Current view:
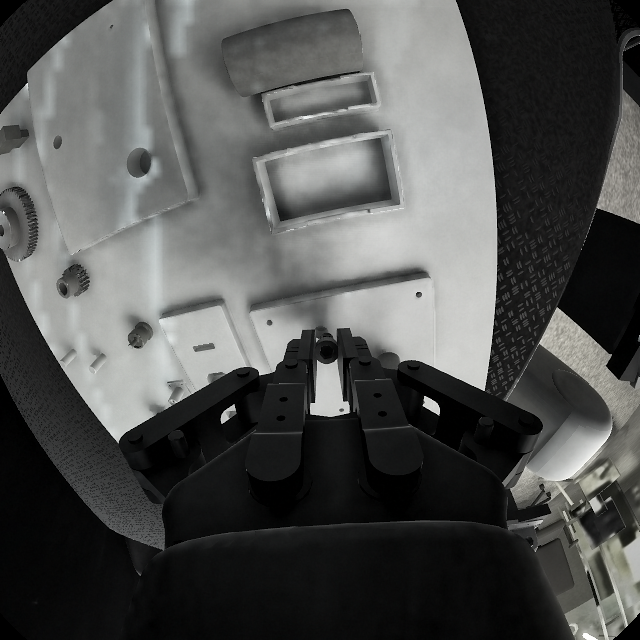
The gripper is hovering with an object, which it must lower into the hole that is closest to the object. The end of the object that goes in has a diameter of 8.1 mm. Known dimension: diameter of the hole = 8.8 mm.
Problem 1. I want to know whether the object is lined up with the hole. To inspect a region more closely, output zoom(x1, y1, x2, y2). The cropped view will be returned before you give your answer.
zoom(290, 300, 390, 400)
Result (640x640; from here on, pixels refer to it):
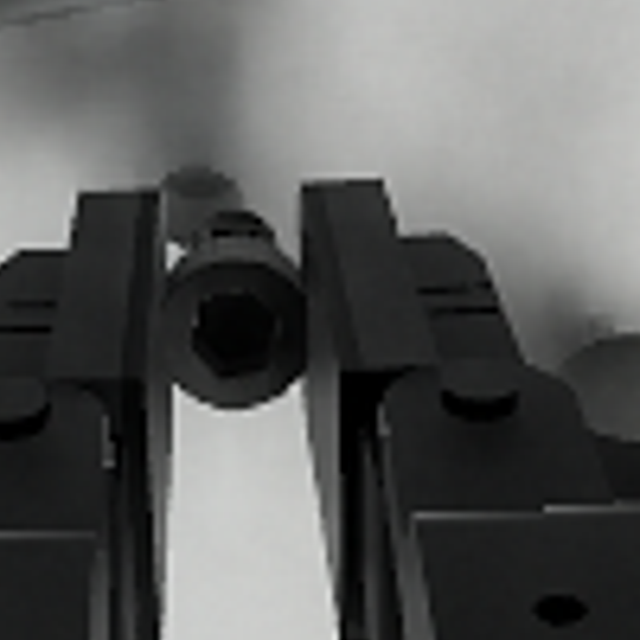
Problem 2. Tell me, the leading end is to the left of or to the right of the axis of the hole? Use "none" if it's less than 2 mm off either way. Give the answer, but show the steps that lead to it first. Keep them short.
Leading end at (234, 251), hole at (197, 209)
Gap along the axis ≈ 4.0 mm
Pushed straight in, it lands at (234, 228)
Its miss has a component of 37.1 px right
Scale that way ≈ 10.51 px/mm
Offset = 37.1 / 10.51 = 3.5 mm
Answer: Right
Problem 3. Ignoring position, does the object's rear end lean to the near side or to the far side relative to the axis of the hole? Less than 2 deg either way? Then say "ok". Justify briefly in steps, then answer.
If it were straight, the object would be seen about 33° from end-on
It's seen about 14° from end-on
Its rear end leans 33 - 14 = 19° to the near side, so its leading end points to the far side
Answer: Near side
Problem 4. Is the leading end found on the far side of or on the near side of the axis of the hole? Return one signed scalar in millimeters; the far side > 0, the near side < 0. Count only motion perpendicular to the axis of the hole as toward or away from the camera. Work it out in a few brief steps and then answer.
Leading end at (234, 251), hole at (197, 209)
Gap along the axis ≈ 4.0 mm
Pushed straight in, it lands at (234, 228)
Its miss has a component of 18.4 px to the far side
Scale that way ≈ 8.89 px/mm
Offset = 18.4 / 8.89 = 2.1 mm
Answer: 2.1
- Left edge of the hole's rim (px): (150, 208)
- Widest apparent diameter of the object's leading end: 88 px
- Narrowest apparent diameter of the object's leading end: 84 px
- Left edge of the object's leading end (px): (190, 250)
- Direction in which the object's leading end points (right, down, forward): [0.02, -0.17, 0.98]
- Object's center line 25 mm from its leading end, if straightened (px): (234, 416)
